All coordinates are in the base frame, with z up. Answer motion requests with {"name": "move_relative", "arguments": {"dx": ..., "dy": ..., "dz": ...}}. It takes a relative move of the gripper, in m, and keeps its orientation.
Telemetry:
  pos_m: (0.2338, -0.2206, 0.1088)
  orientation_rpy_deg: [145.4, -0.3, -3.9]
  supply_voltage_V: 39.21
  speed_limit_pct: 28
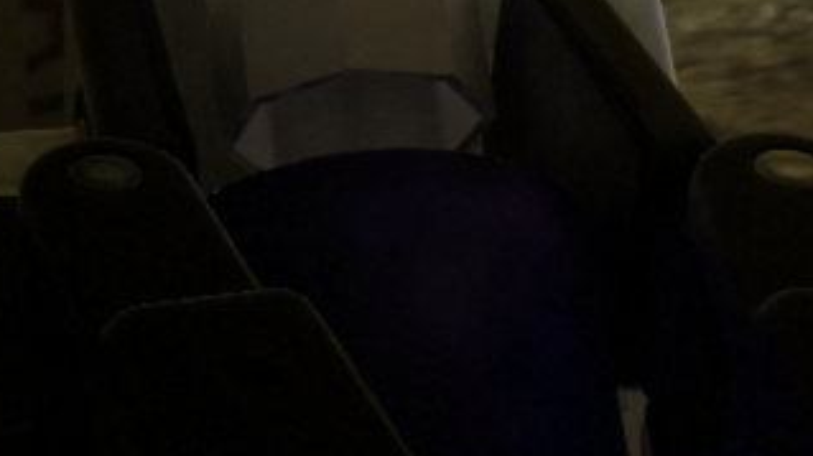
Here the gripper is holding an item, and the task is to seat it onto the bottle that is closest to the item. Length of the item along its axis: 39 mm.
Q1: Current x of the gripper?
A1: 0.2338
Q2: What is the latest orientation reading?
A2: [145.4, -0.3, -3.9]
